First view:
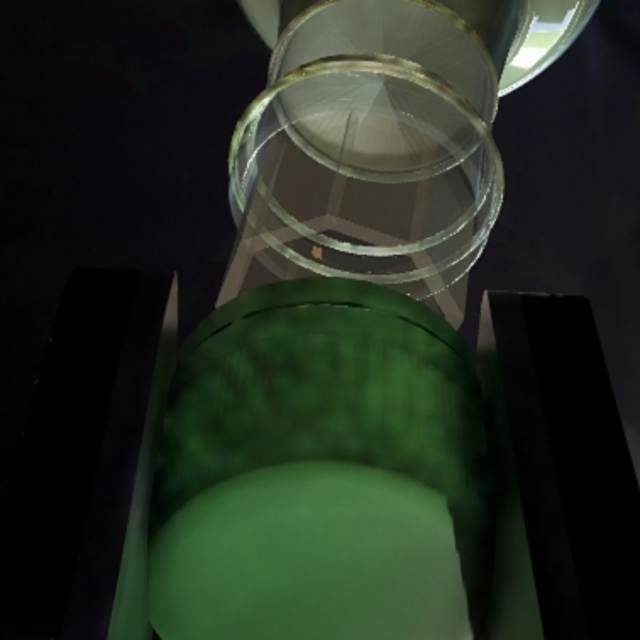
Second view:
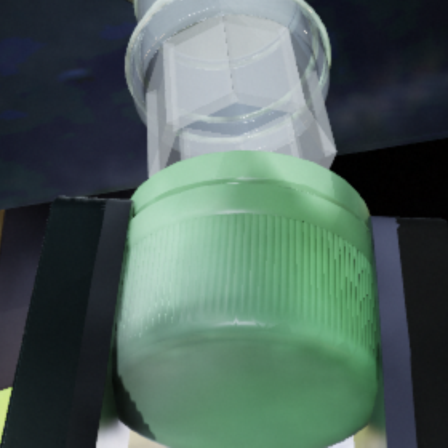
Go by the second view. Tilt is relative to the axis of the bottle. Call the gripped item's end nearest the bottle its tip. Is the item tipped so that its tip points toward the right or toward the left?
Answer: Its tip points toward the right.
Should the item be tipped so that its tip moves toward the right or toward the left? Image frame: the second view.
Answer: Its tip should move toward the left.
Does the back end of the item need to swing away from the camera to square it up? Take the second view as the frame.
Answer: No
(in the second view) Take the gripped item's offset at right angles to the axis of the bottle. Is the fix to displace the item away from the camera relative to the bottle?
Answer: Yes
